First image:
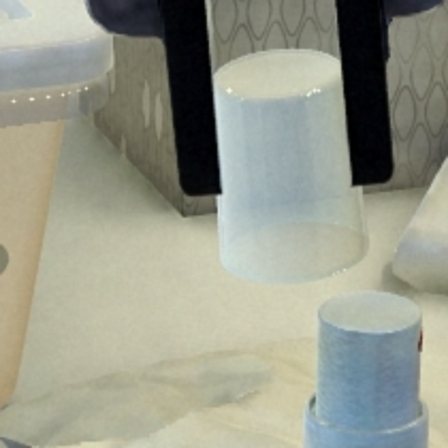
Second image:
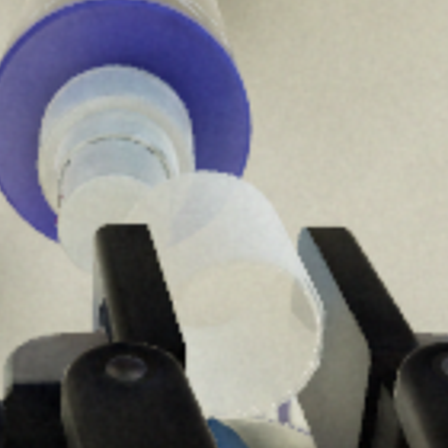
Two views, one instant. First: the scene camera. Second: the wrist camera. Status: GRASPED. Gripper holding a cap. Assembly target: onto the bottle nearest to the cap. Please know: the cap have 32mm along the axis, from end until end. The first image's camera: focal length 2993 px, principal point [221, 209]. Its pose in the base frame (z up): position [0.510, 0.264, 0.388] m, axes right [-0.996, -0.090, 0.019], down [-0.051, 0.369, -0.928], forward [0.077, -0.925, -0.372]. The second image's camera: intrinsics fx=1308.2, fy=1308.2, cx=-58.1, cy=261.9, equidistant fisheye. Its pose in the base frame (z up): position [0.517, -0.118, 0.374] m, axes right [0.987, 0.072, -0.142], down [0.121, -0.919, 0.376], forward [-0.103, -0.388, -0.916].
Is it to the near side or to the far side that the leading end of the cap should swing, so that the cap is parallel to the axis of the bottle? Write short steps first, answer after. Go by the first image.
Leading end at [294, 251]
30 mm back along its center line: [278, 81]
If it were straight, that would be at [300, 77]
The difference has a component of 2.9 px to the near side
At about 2.08 px/mm, that's 2.9 / 2.08 = 1.4 mm
Its tail end leans asin(1.4 / 30) = 3° that way, so its leading end points to the far side
Answer: Near side
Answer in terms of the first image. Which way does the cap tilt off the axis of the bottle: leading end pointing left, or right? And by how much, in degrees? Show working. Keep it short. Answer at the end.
Leading end at [294, 251]
30 mm back along its center line: [278, 81]
If it were straight, that would be at [300, 77]
The difference has a component of 21.5 px left
At about 6.28 px/mm, that's 21.5 / 6.28 = 3.4 mm
Its tail end leans asin(3.4 / 30) = 7° that way, so its leading end points right
Answer: Right, 7 degrees
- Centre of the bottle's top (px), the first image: [370, 310]
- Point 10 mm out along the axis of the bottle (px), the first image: [372, 254]
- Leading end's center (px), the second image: [201, 253]
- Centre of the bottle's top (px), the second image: [113, 228]
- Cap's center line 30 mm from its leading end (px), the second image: [239, 336]
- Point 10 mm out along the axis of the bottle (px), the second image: [112, 253]
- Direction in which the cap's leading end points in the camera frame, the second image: [0.03, -0.34, 0.94]
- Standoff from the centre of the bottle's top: 10.5 mm
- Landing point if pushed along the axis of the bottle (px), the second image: [198, 227]
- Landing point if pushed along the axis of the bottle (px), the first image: [293, 310]
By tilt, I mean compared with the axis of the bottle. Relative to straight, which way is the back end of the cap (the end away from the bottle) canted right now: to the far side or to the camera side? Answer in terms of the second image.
Camera side
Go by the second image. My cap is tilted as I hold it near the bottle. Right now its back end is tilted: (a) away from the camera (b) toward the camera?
b
